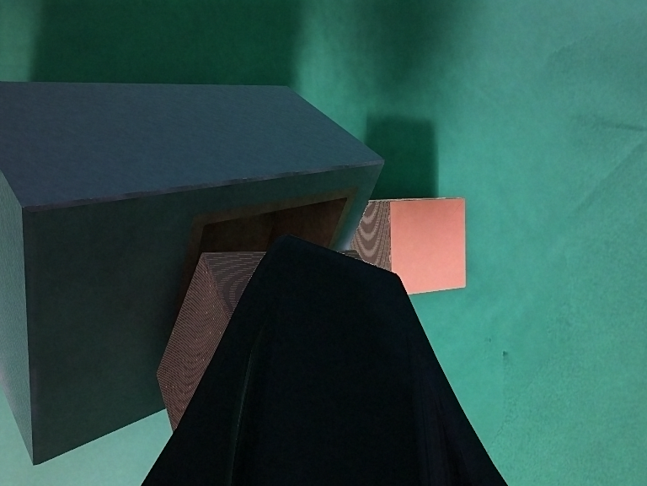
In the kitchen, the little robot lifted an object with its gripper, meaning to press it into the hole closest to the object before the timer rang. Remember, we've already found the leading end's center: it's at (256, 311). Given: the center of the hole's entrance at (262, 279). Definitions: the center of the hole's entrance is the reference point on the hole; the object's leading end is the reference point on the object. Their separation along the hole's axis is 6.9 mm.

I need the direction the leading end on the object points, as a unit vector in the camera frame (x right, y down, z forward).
[-0.43, -0.69, 0.58]
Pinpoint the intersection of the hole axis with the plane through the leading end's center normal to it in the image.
(283, 302)
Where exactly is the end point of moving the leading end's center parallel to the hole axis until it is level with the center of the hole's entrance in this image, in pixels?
(235, 286)
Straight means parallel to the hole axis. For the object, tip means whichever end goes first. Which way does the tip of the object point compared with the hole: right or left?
Right
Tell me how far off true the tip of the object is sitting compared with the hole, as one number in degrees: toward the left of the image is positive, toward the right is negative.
-12°
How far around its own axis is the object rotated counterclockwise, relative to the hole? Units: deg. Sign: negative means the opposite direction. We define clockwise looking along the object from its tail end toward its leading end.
-4
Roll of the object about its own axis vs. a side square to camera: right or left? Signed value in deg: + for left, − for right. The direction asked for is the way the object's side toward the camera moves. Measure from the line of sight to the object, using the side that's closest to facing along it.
-34
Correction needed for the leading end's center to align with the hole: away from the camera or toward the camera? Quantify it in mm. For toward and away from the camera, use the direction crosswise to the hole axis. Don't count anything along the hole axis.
away, 4.1 mm
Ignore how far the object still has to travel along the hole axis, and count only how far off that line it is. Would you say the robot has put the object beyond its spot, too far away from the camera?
No
